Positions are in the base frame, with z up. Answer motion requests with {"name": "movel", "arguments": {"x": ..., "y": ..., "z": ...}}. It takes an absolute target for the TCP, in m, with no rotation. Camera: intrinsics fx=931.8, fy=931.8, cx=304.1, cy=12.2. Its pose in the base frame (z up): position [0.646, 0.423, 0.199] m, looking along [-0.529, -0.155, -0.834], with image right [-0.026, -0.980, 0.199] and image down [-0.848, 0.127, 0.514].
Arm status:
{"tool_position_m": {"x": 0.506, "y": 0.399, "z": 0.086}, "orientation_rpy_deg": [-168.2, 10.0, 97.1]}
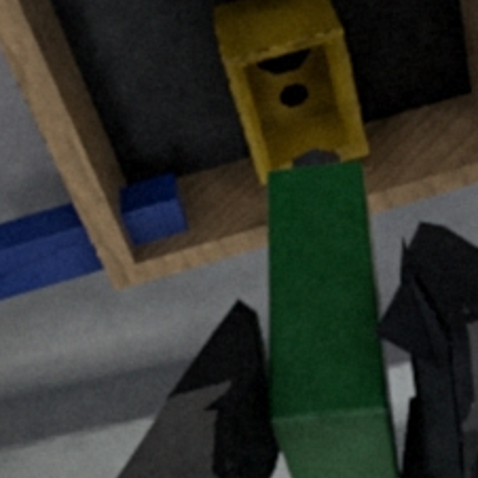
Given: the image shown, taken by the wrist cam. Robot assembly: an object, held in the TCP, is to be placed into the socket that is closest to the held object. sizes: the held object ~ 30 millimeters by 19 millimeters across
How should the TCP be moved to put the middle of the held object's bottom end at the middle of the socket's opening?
{"name": "movel", "arguments": {"x": 0.507, "y": 0.399, "z": 0.063}}
